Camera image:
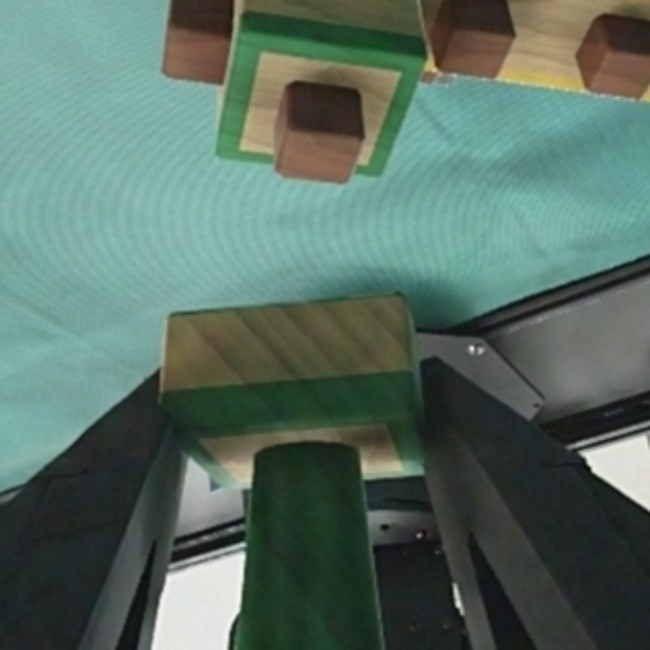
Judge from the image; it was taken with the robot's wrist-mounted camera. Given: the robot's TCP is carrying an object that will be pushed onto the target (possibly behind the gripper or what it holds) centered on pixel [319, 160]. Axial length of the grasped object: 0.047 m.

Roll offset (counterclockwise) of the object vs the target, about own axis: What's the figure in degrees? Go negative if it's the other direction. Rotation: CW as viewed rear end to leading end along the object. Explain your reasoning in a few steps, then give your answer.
Across its leading end, its midline runs from (195, 351) to (417, 332)
Matched to the target, that would run from (192, 336) to (412, 347)
So it's rolled about 21° counterclockwise
=> 21
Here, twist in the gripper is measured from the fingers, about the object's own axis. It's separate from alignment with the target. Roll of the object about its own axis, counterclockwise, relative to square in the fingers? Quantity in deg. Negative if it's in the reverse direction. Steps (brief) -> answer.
Across its leading end, its midline runs from (195, 351) to (417, 332)
Square in the fingers, that would run from (191, 343) to (416, 341)
So it's rolled about 13° counterclockwise
=> 13
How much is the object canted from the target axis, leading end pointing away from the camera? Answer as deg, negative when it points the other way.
-11
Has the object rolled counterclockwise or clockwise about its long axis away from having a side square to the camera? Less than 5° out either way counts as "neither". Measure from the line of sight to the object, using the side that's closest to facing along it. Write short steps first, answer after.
Across its leading end, its midline runs from (195, 351) to (417, 332)
Square to the camera, that would run from (192, 345) to (417, 339)
So it's rolled about 10° counterclockwise
=> counterclockwise
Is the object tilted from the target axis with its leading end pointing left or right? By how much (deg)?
1° right
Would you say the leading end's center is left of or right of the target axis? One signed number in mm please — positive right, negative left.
-3.1
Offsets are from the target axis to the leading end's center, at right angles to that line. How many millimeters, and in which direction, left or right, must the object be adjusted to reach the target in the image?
3.1 mm, right
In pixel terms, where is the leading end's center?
(305, 342)
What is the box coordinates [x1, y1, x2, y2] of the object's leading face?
[162, 286, 425, 386]
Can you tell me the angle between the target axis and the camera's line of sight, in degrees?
48
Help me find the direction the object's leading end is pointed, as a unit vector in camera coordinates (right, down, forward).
[-0.05, -0.85, 0.52]
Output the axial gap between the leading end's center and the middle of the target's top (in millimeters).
34.2
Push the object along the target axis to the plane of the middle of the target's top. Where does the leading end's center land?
(300, 161)
